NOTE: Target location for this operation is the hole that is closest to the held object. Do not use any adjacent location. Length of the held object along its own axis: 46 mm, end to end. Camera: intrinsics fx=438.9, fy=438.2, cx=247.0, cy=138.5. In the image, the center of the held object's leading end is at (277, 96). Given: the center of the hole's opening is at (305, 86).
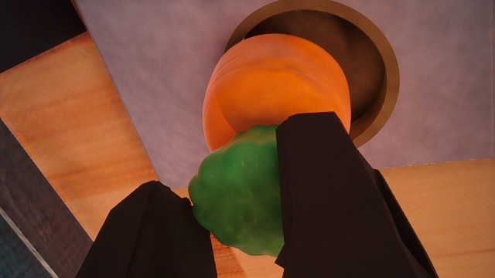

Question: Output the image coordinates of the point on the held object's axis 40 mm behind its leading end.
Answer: (261, 203)

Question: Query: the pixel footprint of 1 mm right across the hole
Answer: 3.7

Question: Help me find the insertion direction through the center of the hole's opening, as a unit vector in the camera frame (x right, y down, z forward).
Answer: [0.21, -0.54, 0.82]

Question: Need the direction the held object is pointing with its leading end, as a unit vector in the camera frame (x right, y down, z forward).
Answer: [0.13, -0.61, 0.78]

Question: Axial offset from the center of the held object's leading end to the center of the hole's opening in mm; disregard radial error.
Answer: 3.3 mm

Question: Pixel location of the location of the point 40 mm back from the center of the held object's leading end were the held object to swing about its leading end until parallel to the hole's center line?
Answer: (246, 189)

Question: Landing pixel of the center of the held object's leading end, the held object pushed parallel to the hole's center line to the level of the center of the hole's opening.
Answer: (279, 91)

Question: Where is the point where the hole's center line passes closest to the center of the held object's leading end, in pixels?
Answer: (303, 92)

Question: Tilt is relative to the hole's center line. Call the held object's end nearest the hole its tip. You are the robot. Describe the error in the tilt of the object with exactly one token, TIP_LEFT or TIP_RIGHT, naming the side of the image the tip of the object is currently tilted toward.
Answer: TIP_LEFT

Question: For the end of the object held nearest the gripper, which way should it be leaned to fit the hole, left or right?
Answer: left

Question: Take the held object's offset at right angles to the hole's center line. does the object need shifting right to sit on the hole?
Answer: yes

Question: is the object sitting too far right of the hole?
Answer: no

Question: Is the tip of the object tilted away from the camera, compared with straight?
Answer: No

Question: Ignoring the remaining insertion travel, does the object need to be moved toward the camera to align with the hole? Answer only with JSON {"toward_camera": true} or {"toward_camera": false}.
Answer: {"toward_camera": true}

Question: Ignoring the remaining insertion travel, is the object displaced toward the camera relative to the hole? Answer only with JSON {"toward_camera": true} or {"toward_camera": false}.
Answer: {"toward_camera": false}
